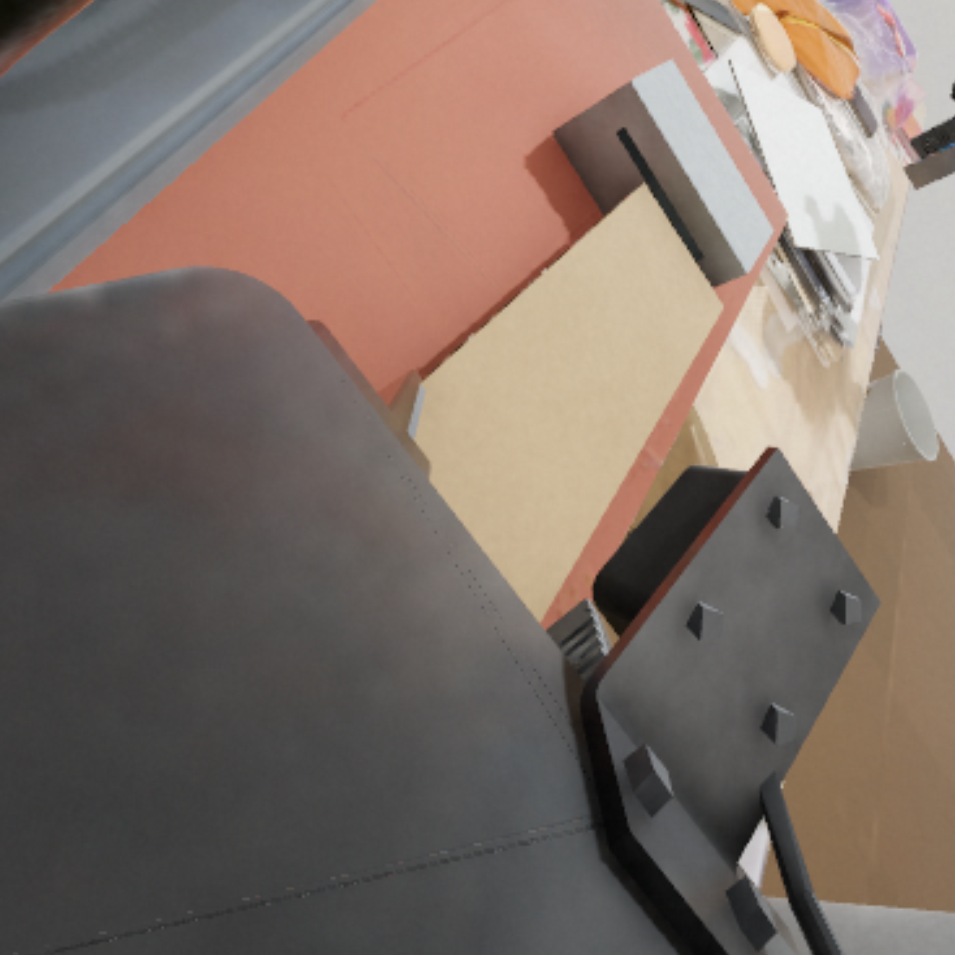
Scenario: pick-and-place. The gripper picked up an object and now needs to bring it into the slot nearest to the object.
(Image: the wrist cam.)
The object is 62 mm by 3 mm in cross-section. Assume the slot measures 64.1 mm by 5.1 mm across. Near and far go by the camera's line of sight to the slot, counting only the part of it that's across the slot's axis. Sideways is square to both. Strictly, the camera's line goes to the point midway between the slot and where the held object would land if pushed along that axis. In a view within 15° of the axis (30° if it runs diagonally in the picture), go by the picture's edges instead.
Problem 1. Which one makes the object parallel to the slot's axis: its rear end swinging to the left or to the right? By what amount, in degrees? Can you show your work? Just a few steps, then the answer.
Leading end at [682, 247]
50 mm back along its center line: [635, 305]
If it were straight, that would be at [634, 304]
The difference has a component of 1.6 px to the right
At about 2.83 px/mm, that's 1.6 / 2.83 = 0.6 mm
Its rear end leans asin(0.6 / 50) = 1° that way, so its leading end points to the left
Answer: 1° left

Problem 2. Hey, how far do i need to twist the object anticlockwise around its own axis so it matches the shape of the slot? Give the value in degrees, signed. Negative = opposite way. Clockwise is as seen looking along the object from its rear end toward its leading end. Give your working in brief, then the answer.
Across its leading end, its midline runs from [641, 184] to [721, 308]
Matched to the slot, that would run from [642, 183] to [720, 308]
So it's rolled about 1° anticlockwise
Answer: -1

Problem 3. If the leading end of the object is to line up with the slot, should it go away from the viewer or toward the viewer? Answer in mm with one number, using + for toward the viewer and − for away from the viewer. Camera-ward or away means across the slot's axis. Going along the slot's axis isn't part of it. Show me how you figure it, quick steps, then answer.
Leading end at [682, 247], slot at [660, 195]
Gap along the axis ≈ 7.3 mm
Pushed straight in, it lands at [688, 240]
Its miss has a component of 13.5 px away from the viewer
Scale that way ≈ 2.05 px/mm
Offset = 13.5 / 2.05 = 6.6 mm
Answer: 6.6

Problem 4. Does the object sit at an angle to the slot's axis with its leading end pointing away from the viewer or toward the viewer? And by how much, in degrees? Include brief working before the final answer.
Leading end at [682, 247]
50 mm back along its center line: [635, 305]
If it were straight, that would be at [634, 304]
The difference has a component of 0.2 px away from the viewer
At about 2.25 px/mm, that's 0.2 / 2.25 = 0.1 mm
Its rear end leans asin(0.1 / 50) = 0° that way
Answer: 0°

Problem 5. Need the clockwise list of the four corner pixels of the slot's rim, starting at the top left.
[615, 132], [624, 126], [704, 257], [695, 261]

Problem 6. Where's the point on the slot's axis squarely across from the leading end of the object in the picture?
[654, 201]
